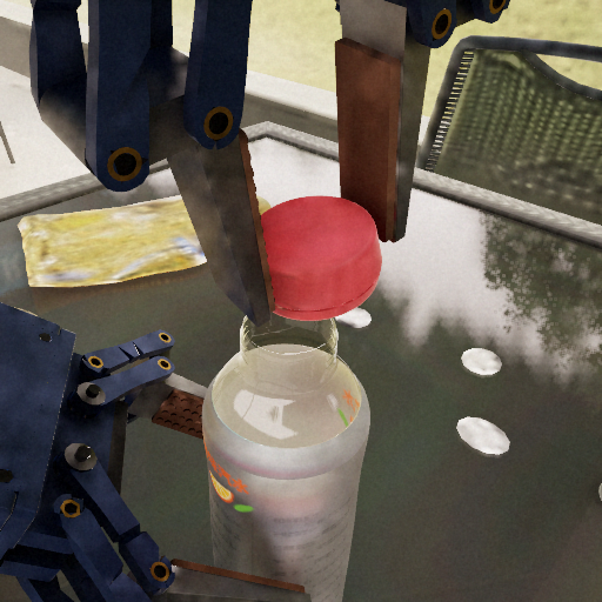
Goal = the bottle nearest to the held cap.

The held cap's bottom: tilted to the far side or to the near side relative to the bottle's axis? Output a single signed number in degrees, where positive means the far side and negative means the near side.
+9

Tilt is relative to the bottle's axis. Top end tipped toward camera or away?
toward

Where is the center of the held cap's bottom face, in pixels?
(316, 278)

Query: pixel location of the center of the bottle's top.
(289, 324)

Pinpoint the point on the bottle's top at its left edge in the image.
(242, 322)

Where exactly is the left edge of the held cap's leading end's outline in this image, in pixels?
(254, 283)

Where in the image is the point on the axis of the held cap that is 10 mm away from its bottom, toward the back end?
(312, 252)

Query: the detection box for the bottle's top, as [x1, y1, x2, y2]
[242, 298, 335, 354]

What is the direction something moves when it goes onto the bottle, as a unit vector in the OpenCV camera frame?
[-0.04, 0.82, 0.56]

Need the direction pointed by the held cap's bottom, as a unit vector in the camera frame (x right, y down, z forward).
[0.12, 0.72, 0.68]

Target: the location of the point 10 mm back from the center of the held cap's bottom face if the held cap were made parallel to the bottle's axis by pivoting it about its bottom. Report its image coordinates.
(318, 249)

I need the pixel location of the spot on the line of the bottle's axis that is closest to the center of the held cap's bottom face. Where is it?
(291, 276)
